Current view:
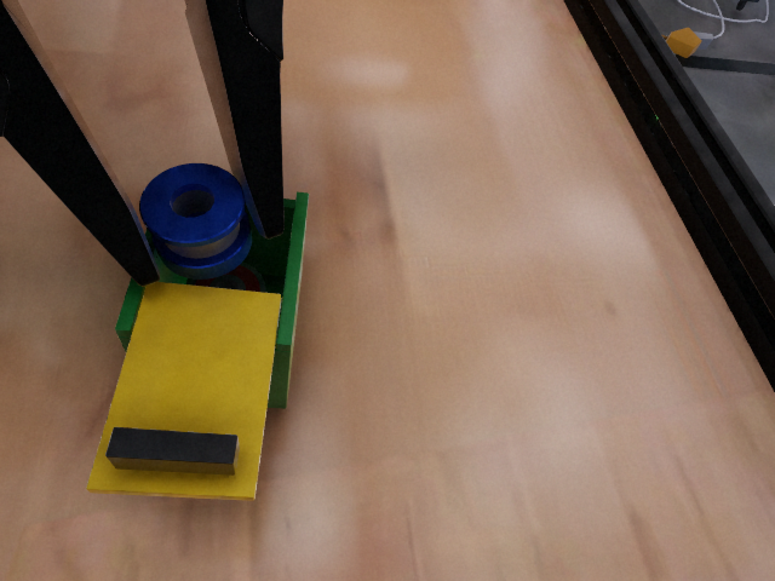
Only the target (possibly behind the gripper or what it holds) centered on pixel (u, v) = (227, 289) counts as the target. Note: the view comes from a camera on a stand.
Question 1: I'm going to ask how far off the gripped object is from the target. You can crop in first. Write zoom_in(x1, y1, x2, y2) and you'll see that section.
zoom_in(130, 140, 320, 330)
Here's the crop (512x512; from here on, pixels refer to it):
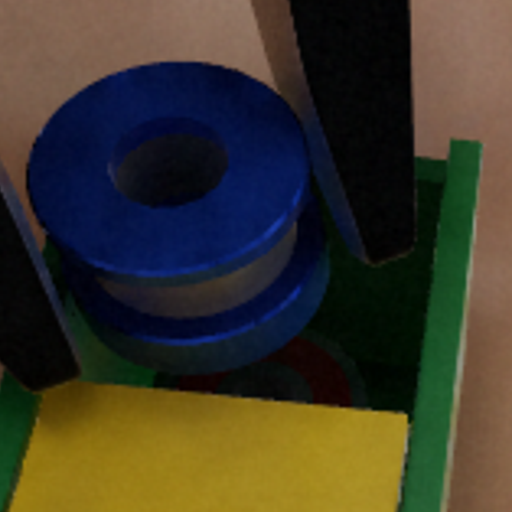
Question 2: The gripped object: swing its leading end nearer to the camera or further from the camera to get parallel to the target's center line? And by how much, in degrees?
Nearer, 2°
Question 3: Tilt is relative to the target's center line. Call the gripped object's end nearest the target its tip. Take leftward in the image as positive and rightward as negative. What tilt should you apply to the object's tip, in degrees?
5°
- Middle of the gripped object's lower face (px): (204, 271)
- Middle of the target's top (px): (263, 401)
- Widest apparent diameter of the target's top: 212 px
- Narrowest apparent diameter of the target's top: 168 px
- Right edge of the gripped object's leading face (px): (329, 252)
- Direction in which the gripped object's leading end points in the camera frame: [-0.10, 0.50, 0.86]
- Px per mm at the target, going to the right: 11.1
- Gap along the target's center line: 0.0211 m
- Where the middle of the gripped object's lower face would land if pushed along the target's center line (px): (225, 411)
